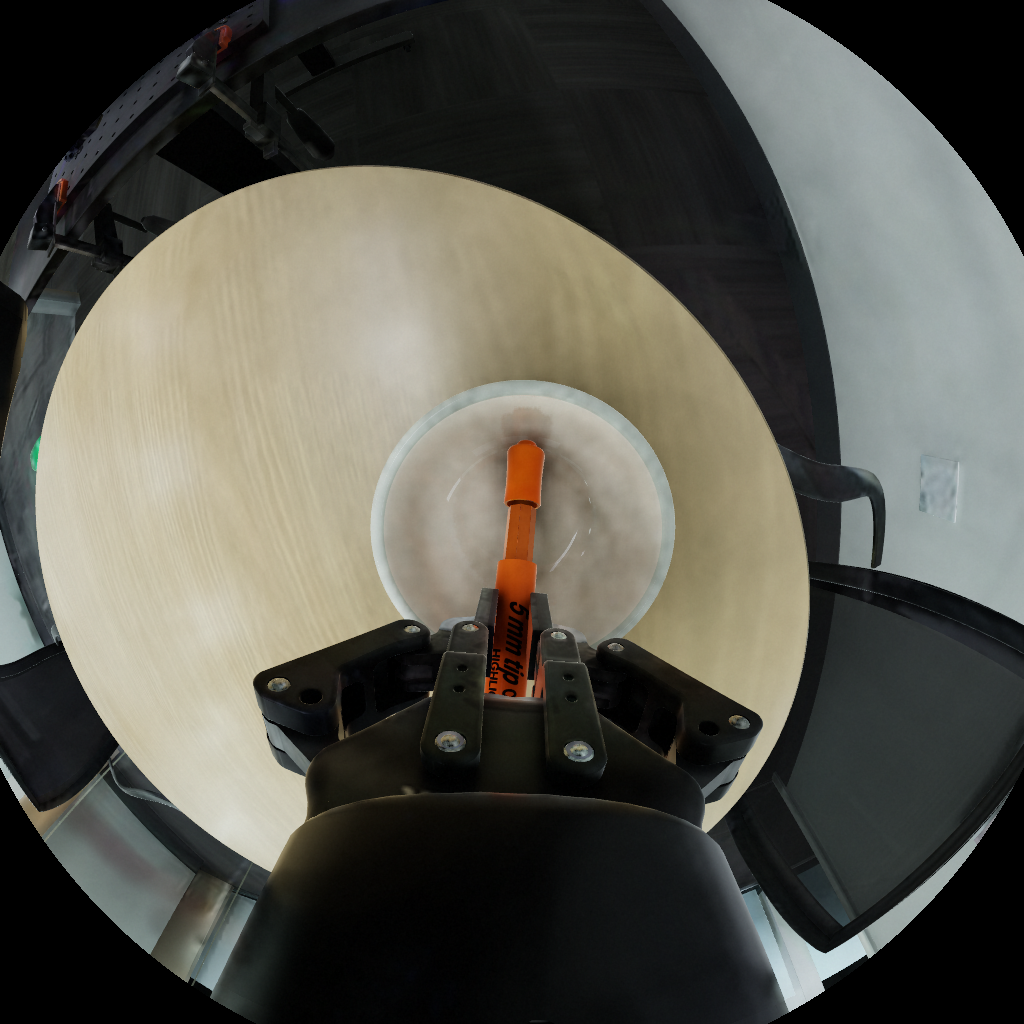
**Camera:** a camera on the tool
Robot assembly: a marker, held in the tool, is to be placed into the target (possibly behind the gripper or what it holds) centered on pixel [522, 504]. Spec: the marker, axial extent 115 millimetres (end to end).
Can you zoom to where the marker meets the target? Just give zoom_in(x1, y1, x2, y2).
zoom_in(450, 460, 580, 590)
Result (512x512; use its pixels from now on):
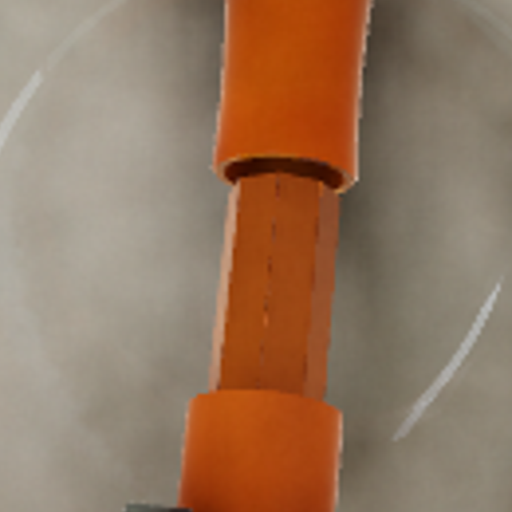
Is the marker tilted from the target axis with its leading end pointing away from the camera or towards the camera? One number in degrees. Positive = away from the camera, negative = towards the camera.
6.4
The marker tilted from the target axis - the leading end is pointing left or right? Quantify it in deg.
0.7 deg right
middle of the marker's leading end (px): (284, 196)
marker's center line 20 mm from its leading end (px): (270, 353)
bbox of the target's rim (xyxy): [223, 156, 345, 195]
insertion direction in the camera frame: [0.08, -0.95, 0.29]
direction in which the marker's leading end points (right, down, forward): [0.09, -0.92, 0.39]
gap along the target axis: 2.5 mm
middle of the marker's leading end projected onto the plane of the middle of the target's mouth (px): (286, 176)
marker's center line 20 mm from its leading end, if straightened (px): (271, 358)
